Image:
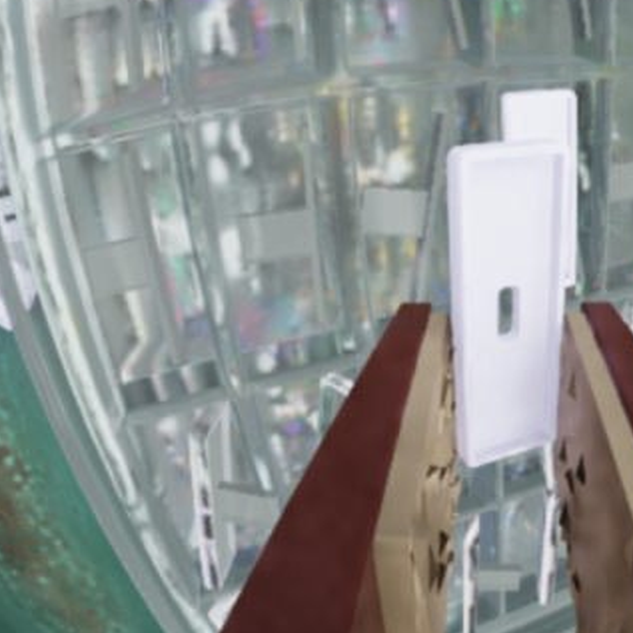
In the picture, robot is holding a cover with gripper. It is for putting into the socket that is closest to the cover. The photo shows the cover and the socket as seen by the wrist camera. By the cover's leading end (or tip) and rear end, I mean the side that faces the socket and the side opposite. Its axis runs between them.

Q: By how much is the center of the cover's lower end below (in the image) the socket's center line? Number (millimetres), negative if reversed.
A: 0.3
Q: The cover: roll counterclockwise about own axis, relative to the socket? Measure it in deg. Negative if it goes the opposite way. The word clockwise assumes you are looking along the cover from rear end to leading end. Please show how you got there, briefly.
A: Across its leading end, its midline runs from (450, 319) to (549, 297)
Matched to the socket, that would run from (450, 320) to (549, 297)
So it's rolled about 1° clockwise
So: -1
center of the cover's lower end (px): (501, 308)
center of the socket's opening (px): (427, 218)
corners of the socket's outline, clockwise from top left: (350, 95), (486, 82), (491, 321), (376, 349)
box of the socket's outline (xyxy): [350, 82, 491, 349]
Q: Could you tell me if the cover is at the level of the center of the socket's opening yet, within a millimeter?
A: no
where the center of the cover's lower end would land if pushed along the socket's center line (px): (401, 225)
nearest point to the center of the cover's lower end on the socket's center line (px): (537, 297)
